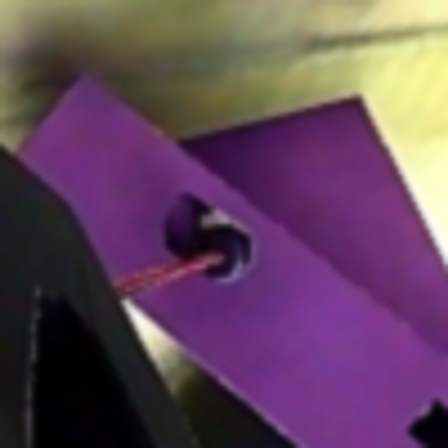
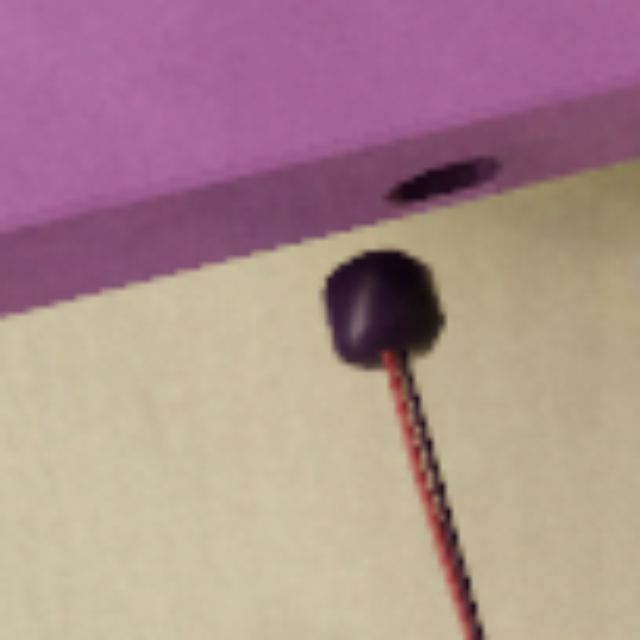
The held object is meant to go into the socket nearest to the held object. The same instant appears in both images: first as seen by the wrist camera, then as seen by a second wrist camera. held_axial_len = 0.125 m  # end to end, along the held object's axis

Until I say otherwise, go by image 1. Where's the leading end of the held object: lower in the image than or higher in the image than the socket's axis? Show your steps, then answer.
Leading end at (229, 246), socket at (190, 229)
Gap along the axis ≈ 3.7 mm
Pushed straight in, it lands at (234, 252)
Its miss has a component of 24.6 px toward the bottom of the picture
Scale that way ≈ 8.91 px/mm
Offset = 24.6 / 8.91 = 2.8 mm
Final answer: Lower
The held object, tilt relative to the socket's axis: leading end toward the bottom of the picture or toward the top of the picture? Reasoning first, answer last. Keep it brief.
Leading end at (229, 246)
30 mm back along its center line: (142, 270)
If it were straight, that would be at (172, 184)
The difference has a component of 82.7 px toward the bottom of the picture
At about 11.56 px/mm, that's 82.7 / 11.56 = 7.2 mm
Its tail end leans asin(7.2 / 30) = 14° that way, so its leading end points toward the top of the picture
Final answer: Up
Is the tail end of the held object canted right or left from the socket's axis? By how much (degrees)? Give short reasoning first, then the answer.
Leading end at (229, 246)
30 mm back along its center line: (142, 270)
If it were straight, that would be at (172, 184)
The difference has a component of 32.9 px left
At about 11.52 px/mm, that's 32.9 / 11.52 = 2.9 mm
Its tail end leans asin(2.9 / 30) = 6° that way, so its leading end points right
Final answer: Left, 6°
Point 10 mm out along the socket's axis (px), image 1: (172, 211)
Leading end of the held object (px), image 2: (373, 269)
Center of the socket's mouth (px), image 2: (448, 179)
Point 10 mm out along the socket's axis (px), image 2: (504, 345)
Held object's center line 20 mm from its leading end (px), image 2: (481, 605)
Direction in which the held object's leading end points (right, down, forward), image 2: [-0.31, -0.86, 0.40]
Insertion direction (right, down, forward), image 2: [-0.32, -0.93, 0.16]
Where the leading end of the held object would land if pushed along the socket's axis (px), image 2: (353, 208)
